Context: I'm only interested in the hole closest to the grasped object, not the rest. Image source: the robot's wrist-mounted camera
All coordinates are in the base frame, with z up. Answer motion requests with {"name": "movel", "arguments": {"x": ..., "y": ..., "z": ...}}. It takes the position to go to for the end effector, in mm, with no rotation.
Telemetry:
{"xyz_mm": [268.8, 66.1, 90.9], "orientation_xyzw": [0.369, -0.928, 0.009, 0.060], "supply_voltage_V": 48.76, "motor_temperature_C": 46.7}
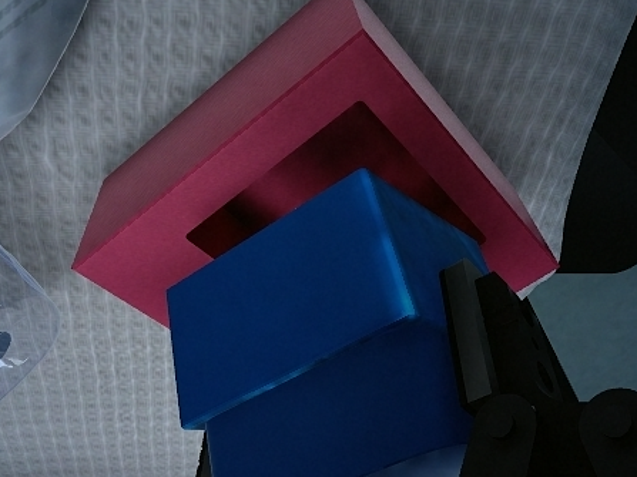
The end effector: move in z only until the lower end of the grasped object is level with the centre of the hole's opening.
{"name": "movel", "arguments": {"x": 268.8, "y": 66.1, "z": 71.5}}
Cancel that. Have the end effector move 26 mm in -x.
{"name": "movel", "arguments": {"x": 242.8, "y": 66.1, "z": 90.9}}
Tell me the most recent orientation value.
[0.369, -0.928, 0.009, 0.060]
